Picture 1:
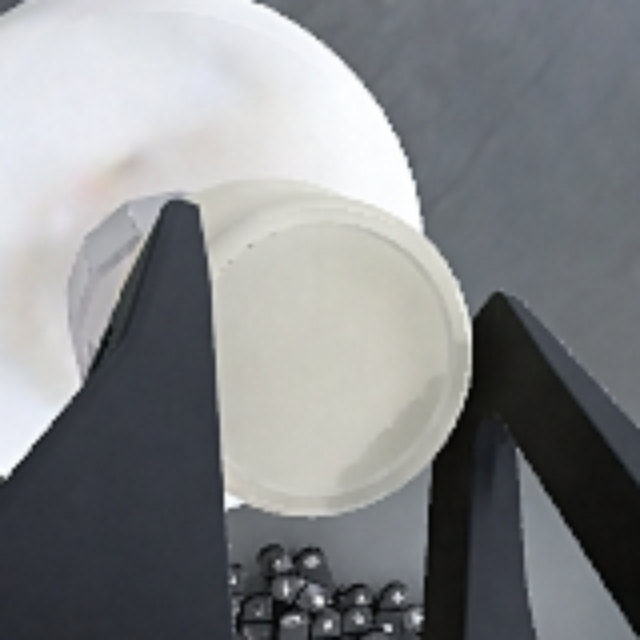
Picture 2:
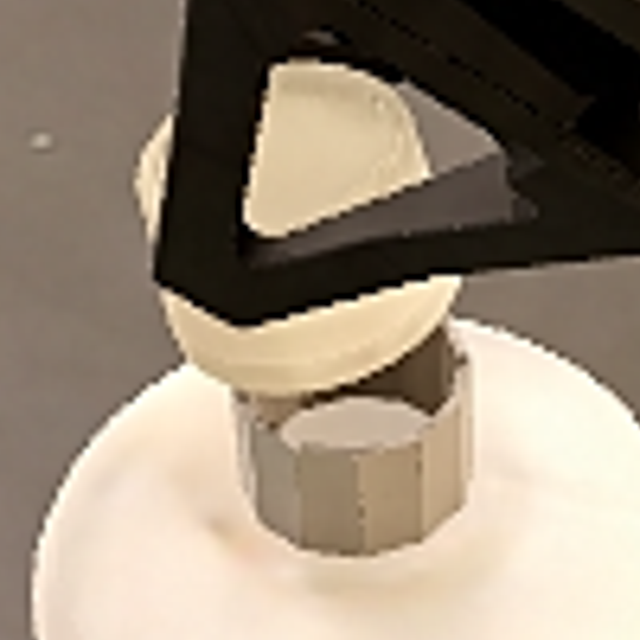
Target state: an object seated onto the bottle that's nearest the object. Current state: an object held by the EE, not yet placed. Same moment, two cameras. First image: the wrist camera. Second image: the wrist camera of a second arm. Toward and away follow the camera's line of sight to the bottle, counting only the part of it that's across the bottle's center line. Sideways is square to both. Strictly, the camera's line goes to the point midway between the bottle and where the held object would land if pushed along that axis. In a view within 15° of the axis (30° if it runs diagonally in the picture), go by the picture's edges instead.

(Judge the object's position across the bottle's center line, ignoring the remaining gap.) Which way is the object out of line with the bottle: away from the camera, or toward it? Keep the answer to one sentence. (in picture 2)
It is out of line away from the camera.
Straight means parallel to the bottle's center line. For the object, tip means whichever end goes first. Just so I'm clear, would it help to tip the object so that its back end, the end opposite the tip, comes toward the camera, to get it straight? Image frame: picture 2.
Yes
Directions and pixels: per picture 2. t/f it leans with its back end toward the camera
false
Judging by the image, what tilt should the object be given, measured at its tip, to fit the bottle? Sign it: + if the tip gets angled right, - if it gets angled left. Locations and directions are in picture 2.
-9°
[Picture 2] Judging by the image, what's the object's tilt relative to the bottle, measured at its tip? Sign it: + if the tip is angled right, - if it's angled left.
9°
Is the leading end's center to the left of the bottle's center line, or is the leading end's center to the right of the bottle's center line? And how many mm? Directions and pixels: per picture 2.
left, 4 mm
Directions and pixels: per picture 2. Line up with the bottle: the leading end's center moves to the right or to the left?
right
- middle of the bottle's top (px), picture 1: [191, 337]
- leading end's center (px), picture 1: [264, 329]
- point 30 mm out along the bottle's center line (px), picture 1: [227, 423]
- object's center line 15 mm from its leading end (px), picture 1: [296, 348]
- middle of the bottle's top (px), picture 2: [350, 368]
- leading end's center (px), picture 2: [318, 292]
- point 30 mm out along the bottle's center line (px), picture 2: [339, 204]
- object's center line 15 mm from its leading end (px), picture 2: [292, 209]
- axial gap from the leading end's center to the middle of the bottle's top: 6 mm
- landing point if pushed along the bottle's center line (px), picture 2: [320, 325]
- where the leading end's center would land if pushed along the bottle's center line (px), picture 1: [255, 314]
